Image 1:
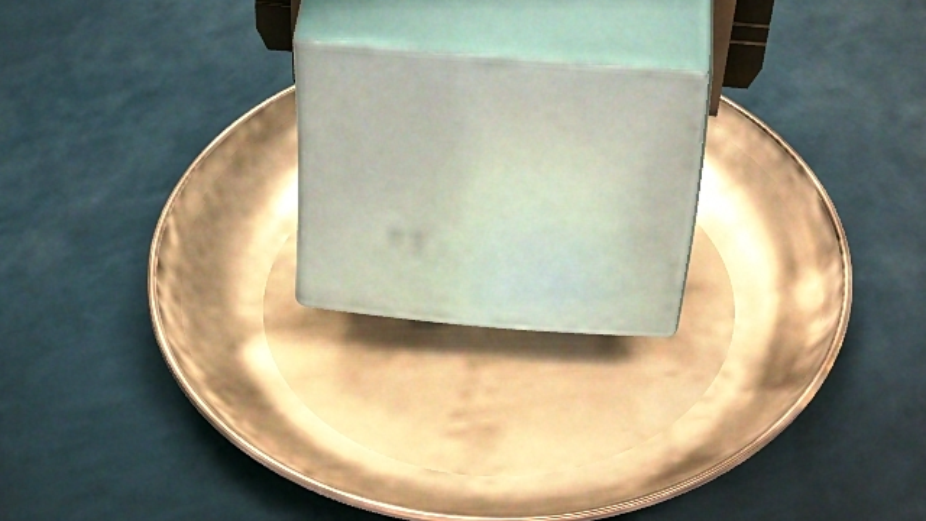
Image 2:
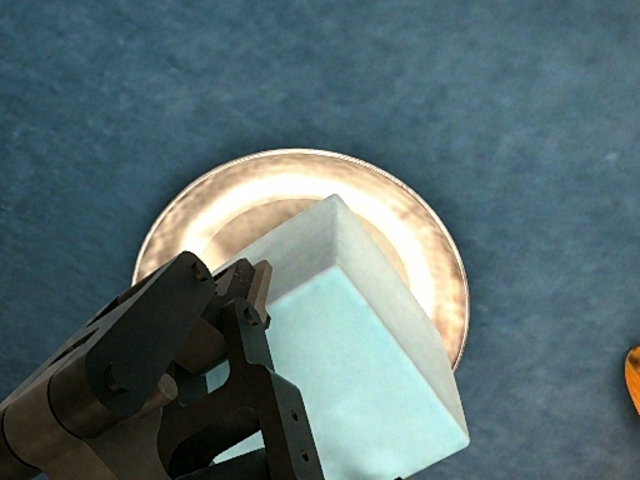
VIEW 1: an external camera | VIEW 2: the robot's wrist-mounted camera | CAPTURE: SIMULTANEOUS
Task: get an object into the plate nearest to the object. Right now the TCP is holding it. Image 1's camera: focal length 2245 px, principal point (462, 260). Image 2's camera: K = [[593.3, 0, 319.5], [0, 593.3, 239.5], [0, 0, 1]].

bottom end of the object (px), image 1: (494, 201)
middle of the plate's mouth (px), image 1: (498, 253)
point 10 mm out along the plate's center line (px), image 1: (498, 215)
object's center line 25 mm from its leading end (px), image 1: (498, 107)
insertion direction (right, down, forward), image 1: [0.01, 0.73, 0.68]
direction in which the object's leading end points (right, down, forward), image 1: [-0.03, 0.69, 0.72]
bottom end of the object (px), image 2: (315, 308)
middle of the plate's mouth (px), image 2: (298, 318)
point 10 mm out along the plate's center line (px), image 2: (297, 329)
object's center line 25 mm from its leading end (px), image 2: (312, 341)
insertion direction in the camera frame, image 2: [0.02, -0.29, 0.96]
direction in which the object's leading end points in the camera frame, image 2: [0.04, -0.35, 0.94]
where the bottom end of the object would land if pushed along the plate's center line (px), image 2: (315, 303)
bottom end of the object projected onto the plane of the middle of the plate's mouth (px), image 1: (493, 221)
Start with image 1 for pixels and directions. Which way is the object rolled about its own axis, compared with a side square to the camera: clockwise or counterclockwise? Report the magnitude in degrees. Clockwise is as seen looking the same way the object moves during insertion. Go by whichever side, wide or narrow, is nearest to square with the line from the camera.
2° clockwise
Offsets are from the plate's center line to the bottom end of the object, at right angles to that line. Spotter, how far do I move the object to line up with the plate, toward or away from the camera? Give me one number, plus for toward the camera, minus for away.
+10 mm
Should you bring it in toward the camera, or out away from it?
In toward the camera
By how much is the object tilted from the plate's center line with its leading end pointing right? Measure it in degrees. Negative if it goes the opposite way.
-2
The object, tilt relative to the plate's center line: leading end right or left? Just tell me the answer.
left
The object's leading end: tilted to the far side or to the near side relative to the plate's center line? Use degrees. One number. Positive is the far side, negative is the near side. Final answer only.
3
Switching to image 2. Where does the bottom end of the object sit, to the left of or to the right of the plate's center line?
right
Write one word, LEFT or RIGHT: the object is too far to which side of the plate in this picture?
RIGHT
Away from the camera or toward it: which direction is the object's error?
Toward the camera.
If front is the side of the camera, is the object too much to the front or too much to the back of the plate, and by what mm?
Too much to the front, 7 mm.
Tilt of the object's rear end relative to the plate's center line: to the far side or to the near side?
far side
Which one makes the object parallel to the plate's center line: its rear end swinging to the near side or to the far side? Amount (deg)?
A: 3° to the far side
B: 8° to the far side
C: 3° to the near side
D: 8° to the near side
C
